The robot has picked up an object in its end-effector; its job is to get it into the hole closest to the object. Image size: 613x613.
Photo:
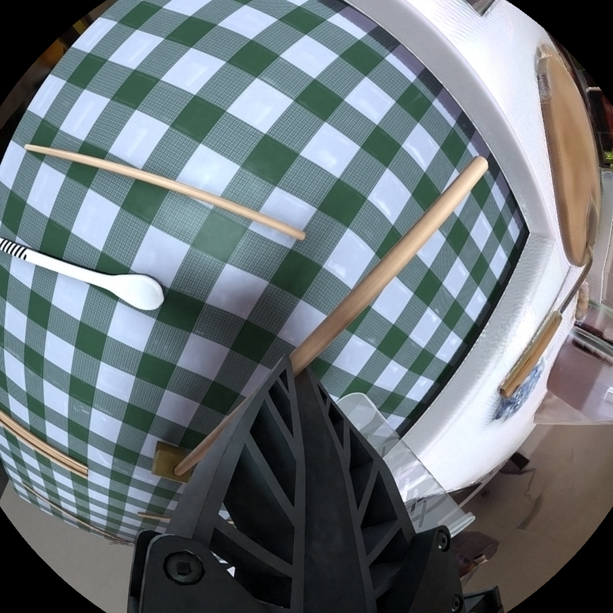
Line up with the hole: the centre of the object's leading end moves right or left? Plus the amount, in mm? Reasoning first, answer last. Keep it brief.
Leading end at [177, 472], hole at [178, 471]
Gap along the axis ≈ 3.4 mm
Pushed straight in, it lands at [176, 472]
Its miss has a component of 1.5 px left
Scale that way ≈ 1.23 px/mm
Offset = 1.5 / 1.23 = 1.2 mm
So: 1.2 mm right
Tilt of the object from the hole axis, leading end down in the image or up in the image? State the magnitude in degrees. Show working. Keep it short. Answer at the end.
Leading end at [177, 472]
50 mm back along its center line: [193, 458]
If it were straight, that would be at [190, 471]
The difference has a component of 14.1 px up in the image
At about 1.49 px/mm, that's 14.1 / 1.49 = 9.5 mm
Its rear end leans asin(9.5 / 50) = 11° that way, so its leading end points down in the image
So: 11° down
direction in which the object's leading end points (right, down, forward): [-0.59, 0.68, 0.43]
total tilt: 11°
